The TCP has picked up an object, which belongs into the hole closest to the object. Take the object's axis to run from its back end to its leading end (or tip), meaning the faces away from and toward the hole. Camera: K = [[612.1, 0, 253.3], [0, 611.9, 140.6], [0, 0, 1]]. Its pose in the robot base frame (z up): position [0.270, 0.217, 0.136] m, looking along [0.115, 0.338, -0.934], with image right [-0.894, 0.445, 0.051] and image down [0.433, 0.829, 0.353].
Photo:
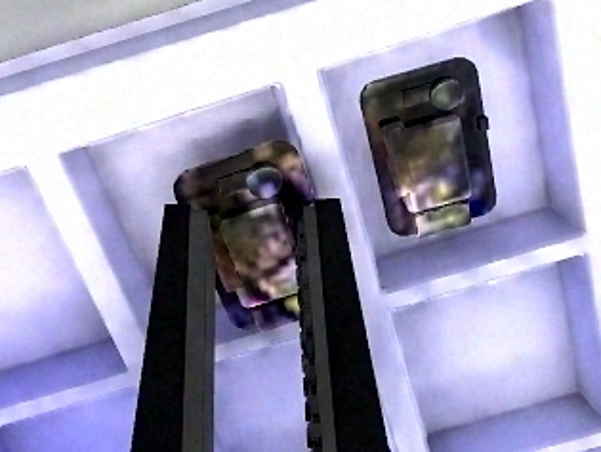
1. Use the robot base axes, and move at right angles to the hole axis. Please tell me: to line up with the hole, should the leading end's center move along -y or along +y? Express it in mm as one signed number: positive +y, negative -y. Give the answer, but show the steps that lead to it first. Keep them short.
Move right ≈ -10.2 mm, along [-0.91, 0.41, 0.00]
Move to the far side ≈ 0.7 mm, along [0.41, 0.91, 0.00]
y: -10.2 × 0.41 + 0.7 × 0.91 = -3.5 mm
So: -3.5
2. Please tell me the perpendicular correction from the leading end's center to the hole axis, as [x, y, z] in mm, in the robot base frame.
[9.6, -3.5, 0.0]
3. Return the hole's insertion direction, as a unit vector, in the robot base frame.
[0.00, 0.00, -1.00]
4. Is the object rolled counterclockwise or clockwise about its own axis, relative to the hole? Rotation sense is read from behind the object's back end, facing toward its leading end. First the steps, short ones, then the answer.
Across its leading end, its midline runs from (203, 257) to (321, 218)
Matched to the hole, that would run from (202, 255) to (322, 219)
So it's rolled about 2° counterclockwise
So: Counterclockwise
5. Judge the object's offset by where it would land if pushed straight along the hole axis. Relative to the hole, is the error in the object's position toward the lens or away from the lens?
Toward the lens
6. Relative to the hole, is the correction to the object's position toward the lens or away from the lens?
Away from the lens
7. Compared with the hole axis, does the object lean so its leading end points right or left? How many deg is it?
1 degree right
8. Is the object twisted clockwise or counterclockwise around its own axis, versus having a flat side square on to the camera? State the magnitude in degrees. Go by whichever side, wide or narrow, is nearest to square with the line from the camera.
14 degrees counterclockwise
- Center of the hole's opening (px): (213, 234)
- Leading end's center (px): (262, 237)
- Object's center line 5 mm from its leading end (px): (263, 250)
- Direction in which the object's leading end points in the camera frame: [-0.04, -0.34, 0.94]
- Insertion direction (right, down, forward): [-0.05, -0.35, 0.93]
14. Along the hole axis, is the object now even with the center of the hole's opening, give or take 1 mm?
No
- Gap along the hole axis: 4.0 mm
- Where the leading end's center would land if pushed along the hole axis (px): (260, 228)
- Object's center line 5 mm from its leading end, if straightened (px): (263, 250)
